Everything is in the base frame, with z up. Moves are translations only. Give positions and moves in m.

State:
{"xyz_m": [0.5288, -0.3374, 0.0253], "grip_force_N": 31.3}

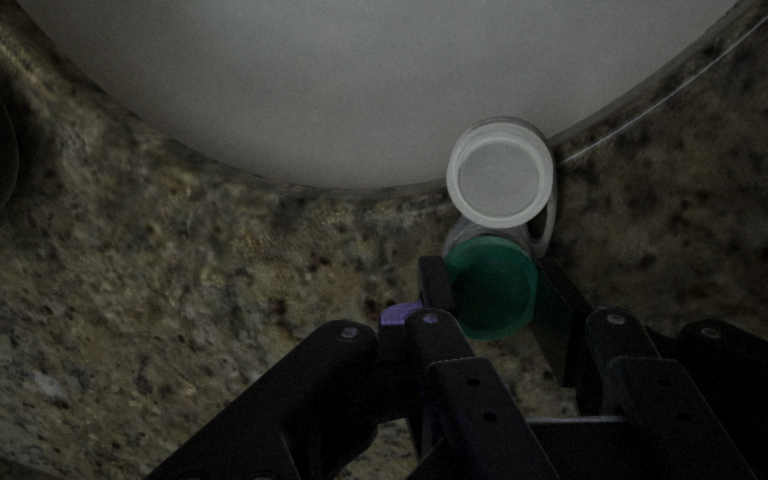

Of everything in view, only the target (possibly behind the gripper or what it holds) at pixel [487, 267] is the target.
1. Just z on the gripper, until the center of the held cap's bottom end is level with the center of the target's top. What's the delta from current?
[0.0000, 0.0000, -0.0103]
